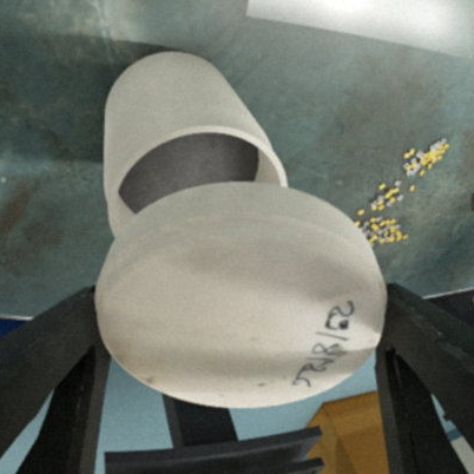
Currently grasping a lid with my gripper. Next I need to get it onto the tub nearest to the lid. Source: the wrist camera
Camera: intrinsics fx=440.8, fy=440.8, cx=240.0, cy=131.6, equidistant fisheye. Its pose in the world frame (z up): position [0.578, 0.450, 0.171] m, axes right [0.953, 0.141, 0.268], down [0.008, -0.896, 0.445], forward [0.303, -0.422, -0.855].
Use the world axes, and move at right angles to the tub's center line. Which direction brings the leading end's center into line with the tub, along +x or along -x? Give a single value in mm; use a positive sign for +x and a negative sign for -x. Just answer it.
-2.6
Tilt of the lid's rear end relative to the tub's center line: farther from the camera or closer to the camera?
Closer
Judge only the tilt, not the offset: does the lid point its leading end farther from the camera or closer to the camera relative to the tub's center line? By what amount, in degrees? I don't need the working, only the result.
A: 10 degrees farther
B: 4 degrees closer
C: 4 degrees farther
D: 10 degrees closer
C
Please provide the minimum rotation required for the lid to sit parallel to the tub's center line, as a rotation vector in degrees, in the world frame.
[-2, 16, 0]
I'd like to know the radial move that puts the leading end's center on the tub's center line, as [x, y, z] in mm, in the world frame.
[-2.6, -0.4, 0.0]
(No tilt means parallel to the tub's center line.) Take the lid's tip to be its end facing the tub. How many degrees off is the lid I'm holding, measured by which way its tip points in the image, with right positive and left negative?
15°
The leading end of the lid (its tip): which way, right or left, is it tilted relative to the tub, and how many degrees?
Right, 15°
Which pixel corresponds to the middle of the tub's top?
(200, 208)
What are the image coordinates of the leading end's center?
(240, 291)
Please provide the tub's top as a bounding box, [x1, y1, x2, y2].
[107, 125, 286, 274]
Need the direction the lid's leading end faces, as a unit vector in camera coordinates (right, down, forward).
[0.01, -0.46, 0.89]
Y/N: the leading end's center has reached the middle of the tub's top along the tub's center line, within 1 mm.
No
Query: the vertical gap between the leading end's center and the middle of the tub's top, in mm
33.6 mm
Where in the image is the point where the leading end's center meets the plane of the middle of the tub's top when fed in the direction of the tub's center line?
(209, 207)
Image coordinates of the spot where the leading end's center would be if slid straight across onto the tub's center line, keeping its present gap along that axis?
(229, 293)
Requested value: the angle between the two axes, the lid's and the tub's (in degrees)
16 degrees
